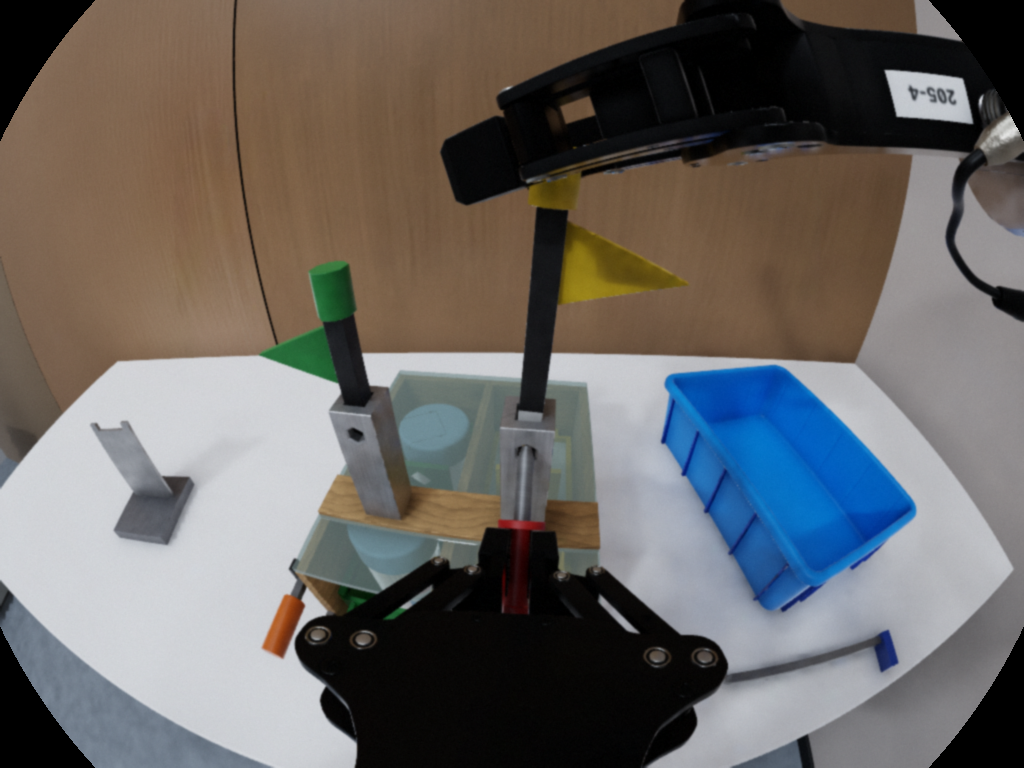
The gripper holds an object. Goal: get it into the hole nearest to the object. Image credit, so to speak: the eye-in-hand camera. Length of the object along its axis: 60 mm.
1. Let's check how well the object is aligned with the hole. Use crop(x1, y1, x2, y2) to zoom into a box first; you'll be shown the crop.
crop(470, 380, 610, 520)
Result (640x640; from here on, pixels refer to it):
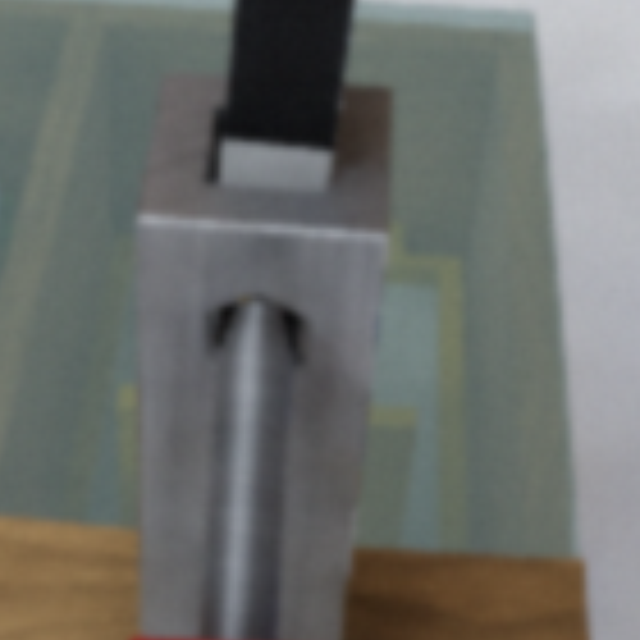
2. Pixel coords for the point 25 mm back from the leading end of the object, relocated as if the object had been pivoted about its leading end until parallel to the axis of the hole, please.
(232, 548)
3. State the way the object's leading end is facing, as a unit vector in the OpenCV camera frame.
[0.07, -0.93, 0.35]
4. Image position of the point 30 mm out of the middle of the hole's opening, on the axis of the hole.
(224, 628)
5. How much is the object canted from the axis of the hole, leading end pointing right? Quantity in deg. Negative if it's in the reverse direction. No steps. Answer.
-3
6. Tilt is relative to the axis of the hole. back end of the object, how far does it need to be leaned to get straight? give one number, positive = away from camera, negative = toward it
-35°
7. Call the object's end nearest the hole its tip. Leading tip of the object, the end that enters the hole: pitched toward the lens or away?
Toward the lens
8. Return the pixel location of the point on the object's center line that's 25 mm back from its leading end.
(239, 618)
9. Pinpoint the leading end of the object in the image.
(258, 302)
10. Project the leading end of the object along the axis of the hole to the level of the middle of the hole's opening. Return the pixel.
(261, 277)
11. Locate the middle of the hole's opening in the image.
(256, 336)
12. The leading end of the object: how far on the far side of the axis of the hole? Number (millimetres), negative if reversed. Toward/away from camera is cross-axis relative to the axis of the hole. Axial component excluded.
-6.6
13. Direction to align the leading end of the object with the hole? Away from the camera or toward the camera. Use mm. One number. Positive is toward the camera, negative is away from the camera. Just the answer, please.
-6.6
